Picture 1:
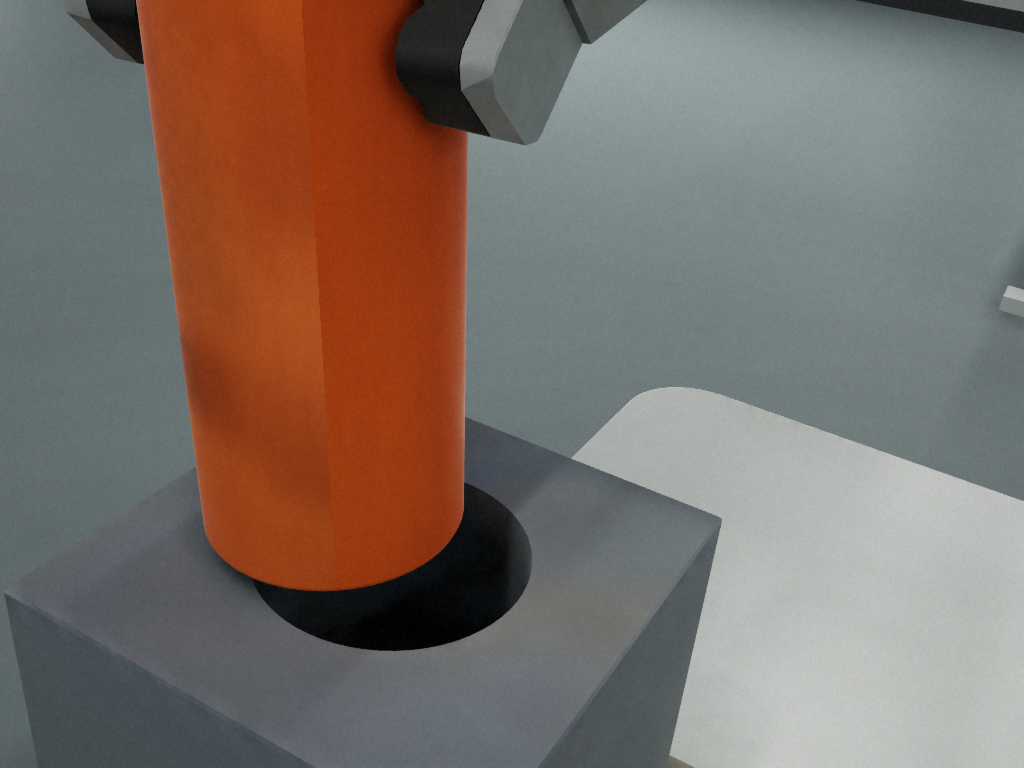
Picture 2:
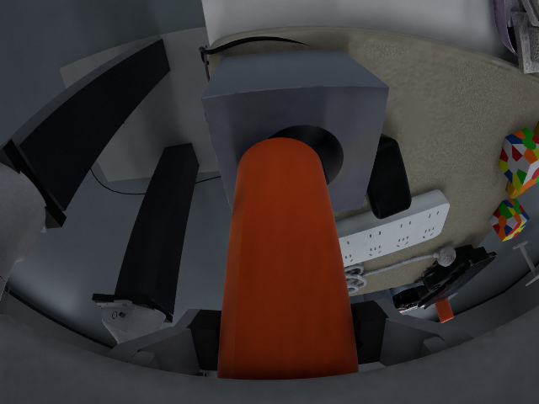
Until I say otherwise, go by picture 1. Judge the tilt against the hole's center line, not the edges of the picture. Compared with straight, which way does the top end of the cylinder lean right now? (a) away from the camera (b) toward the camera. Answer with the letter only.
a
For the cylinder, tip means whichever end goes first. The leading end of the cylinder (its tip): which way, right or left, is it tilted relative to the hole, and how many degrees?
Right, 3°
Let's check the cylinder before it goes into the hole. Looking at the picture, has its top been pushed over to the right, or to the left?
Left
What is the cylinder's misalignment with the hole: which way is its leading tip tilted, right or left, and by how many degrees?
Right, 3 degrees
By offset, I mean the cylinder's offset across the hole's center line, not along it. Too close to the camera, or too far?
Too far.
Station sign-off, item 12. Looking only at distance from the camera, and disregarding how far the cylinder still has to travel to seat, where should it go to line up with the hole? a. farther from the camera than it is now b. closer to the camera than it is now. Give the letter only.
b
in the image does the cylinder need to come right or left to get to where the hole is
right
